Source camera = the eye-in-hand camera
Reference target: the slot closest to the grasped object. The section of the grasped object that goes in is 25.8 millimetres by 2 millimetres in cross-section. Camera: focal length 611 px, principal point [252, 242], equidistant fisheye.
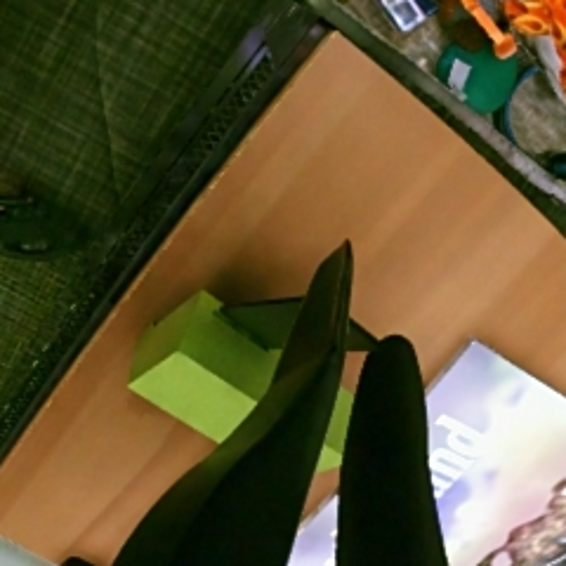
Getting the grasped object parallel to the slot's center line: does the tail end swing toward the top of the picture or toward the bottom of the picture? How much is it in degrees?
up, 13 degrees

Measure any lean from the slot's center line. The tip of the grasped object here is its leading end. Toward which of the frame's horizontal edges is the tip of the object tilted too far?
Toward the top edge

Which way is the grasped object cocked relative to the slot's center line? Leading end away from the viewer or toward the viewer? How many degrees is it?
away, 24 degrees

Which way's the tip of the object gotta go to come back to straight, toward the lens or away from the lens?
Toward

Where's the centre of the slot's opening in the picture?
[241, 331]

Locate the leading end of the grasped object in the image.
[245, 327]

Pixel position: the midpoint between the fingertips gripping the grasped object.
[364, 294]

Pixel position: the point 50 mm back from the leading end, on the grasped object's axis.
[319, 325]

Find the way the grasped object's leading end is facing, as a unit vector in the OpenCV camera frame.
[-0.44, 0.14, 0.89]

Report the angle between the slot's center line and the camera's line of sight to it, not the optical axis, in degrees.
46 degrees

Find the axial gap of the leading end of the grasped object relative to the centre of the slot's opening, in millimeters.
2.0 mm

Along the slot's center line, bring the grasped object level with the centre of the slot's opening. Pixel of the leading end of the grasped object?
[242, 330]
